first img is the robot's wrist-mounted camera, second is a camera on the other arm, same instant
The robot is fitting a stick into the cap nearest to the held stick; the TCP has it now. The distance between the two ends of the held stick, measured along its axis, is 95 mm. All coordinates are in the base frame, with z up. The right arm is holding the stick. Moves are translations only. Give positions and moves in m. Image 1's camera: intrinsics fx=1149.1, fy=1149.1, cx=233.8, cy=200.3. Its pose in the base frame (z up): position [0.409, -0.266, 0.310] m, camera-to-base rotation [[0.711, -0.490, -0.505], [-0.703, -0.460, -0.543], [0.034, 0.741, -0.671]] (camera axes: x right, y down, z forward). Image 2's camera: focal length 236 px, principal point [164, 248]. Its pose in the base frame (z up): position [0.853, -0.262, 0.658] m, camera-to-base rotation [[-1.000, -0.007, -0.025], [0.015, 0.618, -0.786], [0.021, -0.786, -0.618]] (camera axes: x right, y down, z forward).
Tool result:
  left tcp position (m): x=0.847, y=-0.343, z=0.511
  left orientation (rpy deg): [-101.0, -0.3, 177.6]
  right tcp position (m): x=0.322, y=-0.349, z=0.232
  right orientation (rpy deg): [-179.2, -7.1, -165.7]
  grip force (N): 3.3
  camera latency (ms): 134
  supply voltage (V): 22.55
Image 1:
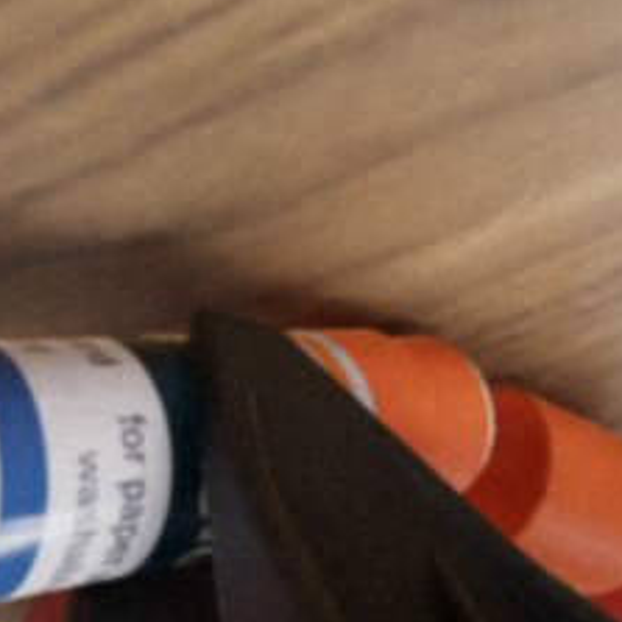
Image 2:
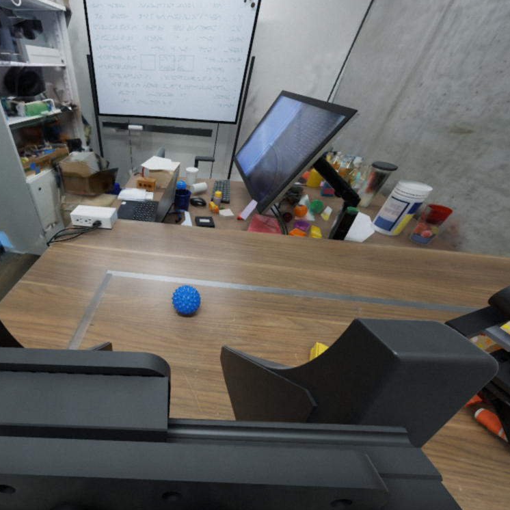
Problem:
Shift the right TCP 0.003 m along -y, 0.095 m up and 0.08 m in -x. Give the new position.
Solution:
x=0.242, y=-0.352, z=0.327
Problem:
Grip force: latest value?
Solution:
3.3 N
